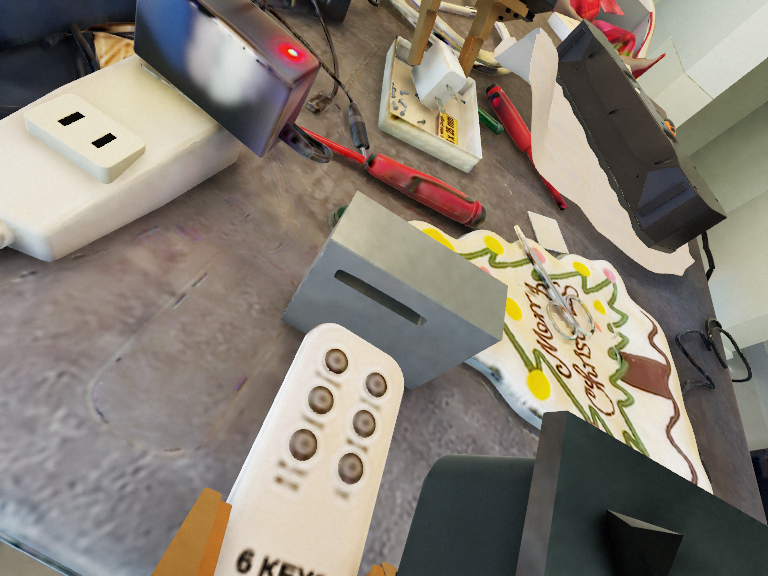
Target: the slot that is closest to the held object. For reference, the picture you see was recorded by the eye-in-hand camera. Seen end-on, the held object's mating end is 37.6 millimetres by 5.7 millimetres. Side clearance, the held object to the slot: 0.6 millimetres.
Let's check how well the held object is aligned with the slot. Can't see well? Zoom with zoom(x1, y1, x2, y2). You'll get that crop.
zoom(120, 126, 570, 576)
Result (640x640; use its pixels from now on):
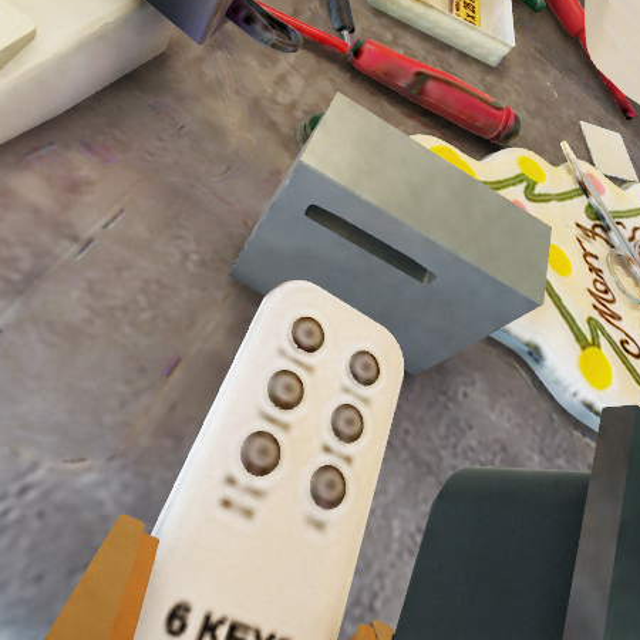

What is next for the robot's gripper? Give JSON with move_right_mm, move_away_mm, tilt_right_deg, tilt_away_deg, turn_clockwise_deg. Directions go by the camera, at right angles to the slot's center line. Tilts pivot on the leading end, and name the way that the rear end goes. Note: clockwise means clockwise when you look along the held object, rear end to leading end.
{"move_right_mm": 0.5, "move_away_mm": 0.3, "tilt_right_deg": -1, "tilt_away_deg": 0, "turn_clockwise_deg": -7}

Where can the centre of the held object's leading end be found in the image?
(346, 308)

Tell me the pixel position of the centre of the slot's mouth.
(372, 245)

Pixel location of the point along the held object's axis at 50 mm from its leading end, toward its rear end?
(265, 533)

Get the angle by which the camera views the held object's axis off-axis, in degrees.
59 degrees

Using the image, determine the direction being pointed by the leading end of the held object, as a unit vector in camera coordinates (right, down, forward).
[0.26, -0.73, 0.63]

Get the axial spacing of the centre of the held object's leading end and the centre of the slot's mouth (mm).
21 mm

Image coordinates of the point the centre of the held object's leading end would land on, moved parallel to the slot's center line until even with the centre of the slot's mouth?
(370, 243)

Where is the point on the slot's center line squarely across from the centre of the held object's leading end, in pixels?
(348, 309)
